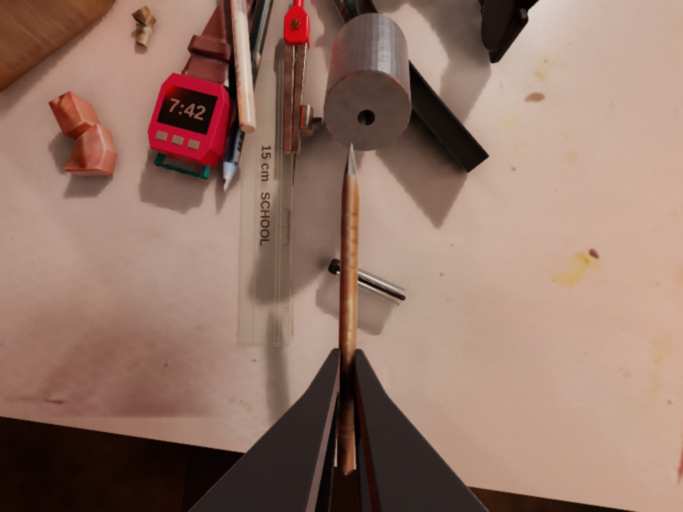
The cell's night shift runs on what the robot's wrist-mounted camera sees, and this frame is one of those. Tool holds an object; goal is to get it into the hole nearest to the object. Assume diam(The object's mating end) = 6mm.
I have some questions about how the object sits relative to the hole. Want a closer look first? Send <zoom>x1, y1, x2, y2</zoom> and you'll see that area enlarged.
<zoom>280, 20, 440, 180</zoom>
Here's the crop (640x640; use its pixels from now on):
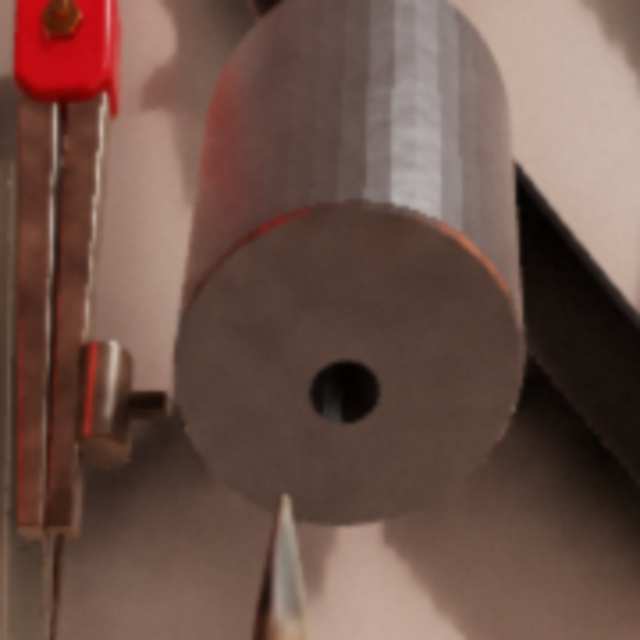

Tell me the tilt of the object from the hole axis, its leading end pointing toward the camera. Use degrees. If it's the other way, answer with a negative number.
26

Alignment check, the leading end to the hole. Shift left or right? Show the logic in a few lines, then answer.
Leading end at (283, 496), hole at (344, 393)
Gap along the axis ≈ 15.1 mm
Pushed straight in, it lands at (291, 387)
Its miss has a component of 53.6 px left
Scale that way ≈ 9.65 px/mm
Offset = 53.6 / 9.65 = 5.6 mm
Final answer: right

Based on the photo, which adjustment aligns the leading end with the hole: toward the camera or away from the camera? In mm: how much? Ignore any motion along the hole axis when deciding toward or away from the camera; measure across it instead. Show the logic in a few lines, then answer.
Leading end at (283, 496), hole at (344, 393)
Gap along the axis ≈ 15.1 mm
Pushed straight in, it lands at (291, 387)
Its miss has a component of 4.2 px toward the camera
Scale that way ≈ 8.79 px/mm
Offset = 4.2 / 8.79 = 0.5 mm
Final answer: away, 0.5 mm

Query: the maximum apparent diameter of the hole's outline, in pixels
70 px

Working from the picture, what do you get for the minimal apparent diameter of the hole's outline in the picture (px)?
62 px

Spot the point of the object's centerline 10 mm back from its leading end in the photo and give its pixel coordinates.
(281, 600)

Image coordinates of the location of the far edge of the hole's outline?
(342, 424)

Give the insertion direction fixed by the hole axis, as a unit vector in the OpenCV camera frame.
[0.07, -0.92, 0.38]

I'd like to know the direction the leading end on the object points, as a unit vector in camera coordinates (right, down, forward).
[0.02, -1.00, -0.07]

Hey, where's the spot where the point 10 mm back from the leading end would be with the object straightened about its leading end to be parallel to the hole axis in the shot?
(278, 576)

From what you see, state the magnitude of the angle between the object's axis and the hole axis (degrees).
26°
